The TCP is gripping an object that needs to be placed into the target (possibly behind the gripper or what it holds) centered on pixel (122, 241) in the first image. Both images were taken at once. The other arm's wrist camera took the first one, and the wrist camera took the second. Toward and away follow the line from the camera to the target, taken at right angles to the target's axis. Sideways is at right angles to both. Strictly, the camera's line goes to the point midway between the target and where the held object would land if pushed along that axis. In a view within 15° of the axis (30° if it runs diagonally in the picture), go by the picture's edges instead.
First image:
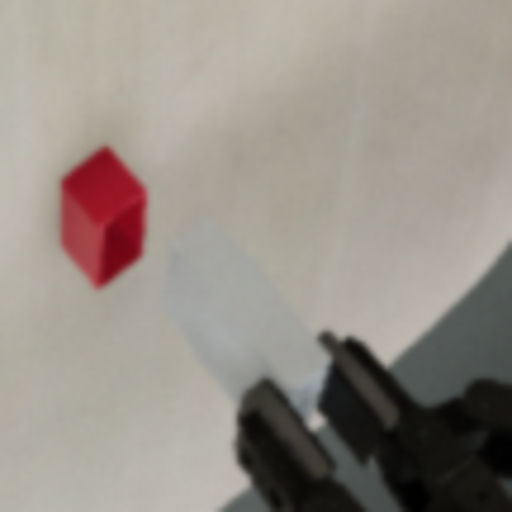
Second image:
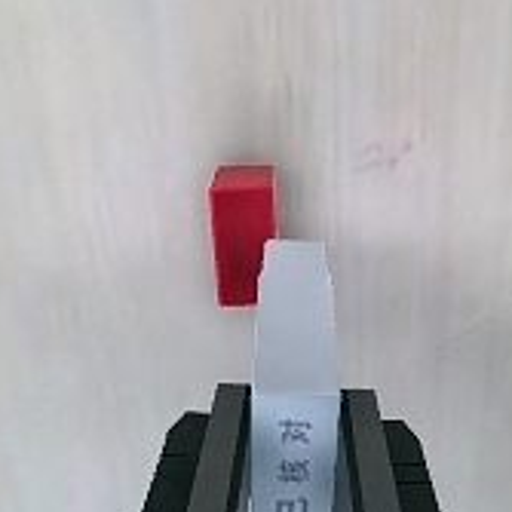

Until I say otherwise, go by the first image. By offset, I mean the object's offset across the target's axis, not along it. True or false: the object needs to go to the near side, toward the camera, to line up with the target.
True
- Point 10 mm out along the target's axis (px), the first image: [140, 263]

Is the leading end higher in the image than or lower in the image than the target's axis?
Higher

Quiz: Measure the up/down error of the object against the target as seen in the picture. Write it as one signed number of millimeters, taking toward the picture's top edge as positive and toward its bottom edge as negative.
+9 mm

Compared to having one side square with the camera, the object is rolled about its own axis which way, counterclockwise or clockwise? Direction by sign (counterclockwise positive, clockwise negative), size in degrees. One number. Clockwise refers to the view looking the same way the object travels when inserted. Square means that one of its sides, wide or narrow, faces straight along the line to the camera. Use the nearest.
-24
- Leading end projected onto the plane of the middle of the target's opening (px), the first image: [156, 229]
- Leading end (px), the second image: [292, 300]
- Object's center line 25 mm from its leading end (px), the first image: [231, 318]
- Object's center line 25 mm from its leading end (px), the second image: [292, 353]
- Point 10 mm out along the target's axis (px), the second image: [242, 264]
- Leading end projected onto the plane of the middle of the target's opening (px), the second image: [292, 275]
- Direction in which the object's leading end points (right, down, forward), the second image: [-0.03, -0.39, 0.92]

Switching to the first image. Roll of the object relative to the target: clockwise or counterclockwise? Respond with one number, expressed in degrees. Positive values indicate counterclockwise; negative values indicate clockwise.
-3
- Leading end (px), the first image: [184, 262]
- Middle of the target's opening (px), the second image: [244, 249]
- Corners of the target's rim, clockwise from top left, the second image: [211, 190], [269, 189], [275, 302], [221, 304]
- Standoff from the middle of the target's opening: 15 mm
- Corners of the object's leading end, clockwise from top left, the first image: [170, 244], [211, 213], [198, 279], [158, 308]
